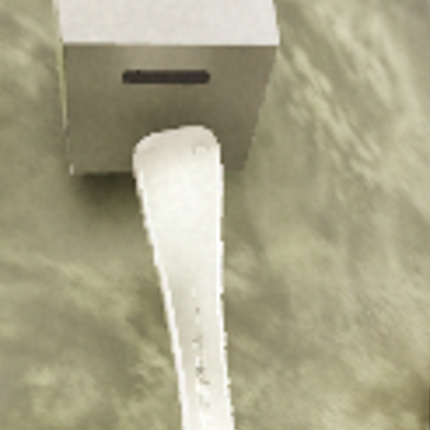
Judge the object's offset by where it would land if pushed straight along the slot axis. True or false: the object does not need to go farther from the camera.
True
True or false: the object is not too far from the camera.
False
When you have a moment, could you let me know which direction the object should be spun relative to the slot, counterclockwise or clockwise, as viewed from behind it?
Clockwise
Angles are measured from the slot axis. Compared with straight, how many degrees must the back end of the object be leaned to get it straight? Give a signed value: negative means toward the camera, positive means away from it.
+20.1°
